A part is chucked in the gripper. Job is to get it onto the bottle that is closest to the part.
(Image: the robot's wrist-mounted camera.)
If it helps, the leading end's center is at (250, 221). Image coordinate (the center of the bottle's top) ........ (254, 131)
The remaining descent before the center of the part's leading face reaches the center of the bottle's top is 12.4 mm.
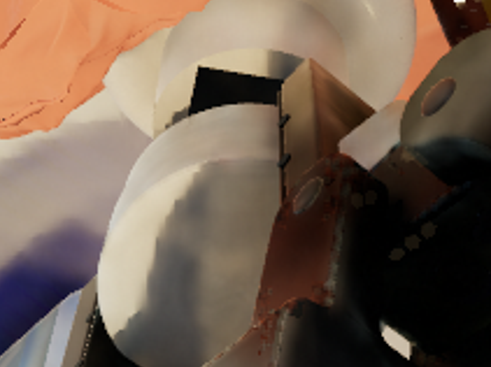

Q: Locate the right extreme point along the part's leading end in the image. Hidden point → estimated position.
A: (378, 222)

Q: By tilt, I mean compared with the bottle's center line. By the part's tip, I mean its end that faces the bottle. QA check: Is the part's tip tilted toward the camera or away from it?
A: The tip is tilted 15° away from the camera.

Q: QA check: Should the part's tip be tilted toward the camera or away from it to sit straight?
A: The tip should be tilted 15° toward the camera.

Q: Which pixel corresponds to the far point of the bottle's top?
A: (252, 206)

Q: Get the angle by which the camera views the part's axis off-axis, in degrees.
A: 29°

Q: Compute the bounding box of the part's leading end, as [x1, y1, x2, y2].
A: [120, 103, 378, 328]

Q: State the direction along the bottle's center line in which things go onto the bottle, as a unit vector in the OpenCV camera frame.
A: [-0.07, -0.60, 0.80]

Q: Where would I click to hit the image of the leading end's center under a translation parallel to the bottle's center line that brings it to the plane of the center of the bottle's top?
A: (252, 166)

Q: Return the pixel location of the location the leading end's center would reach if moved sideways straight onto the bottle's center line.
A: (253, 185)

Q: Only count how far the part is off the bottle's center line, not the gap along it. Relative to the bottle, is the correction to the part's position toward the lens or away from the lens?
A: Toward the lens

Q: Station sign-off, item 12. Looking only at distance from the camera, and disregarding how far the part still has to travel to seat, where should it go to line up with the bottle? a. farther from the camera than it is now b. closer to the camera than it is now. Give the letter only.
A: b

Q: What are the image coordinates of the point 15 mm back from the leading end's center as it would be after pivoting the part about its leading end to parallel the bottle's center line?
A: (248, 297)
